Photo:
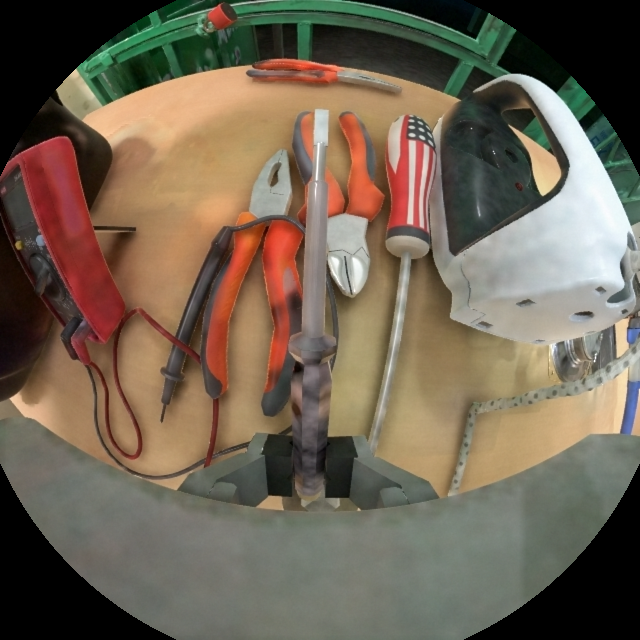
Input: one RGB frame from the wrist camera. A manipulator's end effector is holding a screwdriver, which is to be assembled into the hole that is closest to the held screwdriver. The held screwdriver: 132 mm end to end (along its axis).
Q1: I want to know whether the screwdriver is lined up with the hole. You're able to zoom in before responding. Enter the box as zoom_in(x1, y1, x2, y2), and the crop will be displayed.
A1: zoom_in(240, 410, 370, 540)
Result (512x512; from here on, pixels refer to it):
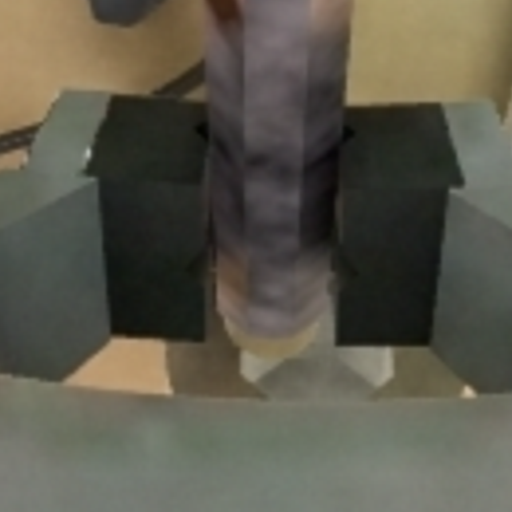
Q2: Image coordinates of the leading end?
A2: (271, 325)
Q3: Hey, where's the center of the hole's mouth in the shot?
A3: (316, 351)
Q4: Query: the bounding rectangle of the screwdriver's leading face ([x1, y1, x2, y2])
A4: [226, 289, 317, 362]
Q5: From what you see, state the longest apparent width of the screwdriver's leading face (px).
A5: 91 px
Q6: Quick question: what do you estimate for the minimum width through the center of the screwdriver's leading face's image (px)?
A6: 72 px
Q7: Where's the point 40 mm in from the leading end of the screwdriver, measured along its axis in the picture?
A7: (277, 88)
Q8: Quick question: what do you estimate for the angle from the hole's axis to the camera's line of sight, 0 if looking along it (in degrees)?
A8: 30°
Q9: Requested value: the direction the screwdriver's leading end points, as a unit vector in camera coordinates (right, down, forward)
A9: [-0.04, 0.95, 0.32]
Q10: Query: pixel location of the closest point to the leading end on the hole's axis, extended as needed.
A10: (317, 345)
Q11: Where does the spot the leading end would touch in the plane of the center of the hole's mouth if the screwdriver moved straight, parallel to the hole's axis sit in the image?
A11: (271, 331)
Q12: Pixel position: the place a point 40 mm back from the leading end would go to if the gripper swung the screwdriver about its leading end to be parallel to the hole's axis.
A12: (272, 79)
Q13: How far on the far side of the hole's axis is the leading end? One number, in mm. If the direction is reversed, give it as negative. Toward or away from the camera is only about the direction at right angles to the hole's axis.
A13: 3
